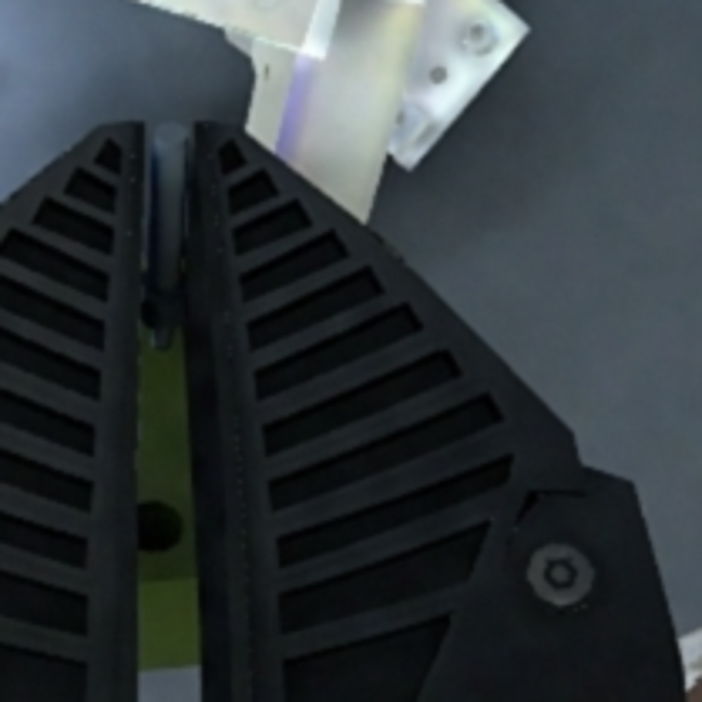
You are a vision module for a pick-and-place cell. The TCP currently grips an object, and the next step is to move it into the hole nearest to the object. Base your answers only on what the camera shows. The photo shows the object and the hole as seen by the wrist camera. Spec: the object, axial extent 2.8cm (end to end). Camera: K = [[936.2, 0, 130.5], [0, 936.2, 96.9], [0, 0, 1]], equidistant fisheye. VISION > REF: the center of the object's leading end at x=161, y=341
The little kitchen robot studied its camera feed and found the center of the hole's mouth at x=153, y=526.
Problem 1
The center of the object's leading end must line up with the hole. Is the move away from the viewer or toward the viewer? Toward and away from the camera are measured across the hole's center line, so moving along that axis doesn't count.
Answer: toward
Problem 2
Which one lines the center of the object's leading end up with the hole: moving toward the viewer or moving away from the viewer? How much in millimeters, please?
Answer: 7 mm toward
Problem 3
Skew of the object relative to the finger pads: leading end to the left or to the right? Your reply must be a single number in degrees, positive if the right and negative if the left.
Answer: -1
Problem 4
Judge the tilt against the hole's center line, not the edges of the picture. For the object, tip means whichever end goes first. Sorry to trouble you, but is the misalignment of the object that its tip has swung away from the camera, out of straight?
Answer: Yes
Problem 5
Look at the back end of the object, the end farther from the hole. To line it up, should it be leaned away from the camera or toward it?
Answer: Away
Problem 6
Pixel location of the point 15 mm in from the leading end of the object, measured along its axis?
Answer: x=167, y=240
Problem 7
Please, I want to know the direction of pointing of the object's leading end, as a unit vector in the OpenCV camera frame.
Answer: [-0.02, 0.84, 0.54]
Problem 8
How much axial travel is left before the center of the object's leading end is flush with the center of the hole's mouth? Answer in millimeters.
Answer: 25 mm
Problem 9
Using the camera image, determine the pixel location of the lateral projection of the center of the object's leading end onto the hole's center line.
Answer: x=160, y=385
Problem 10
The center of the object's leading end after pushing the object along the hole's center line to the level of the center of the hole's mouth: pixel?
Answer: x=153, y=484
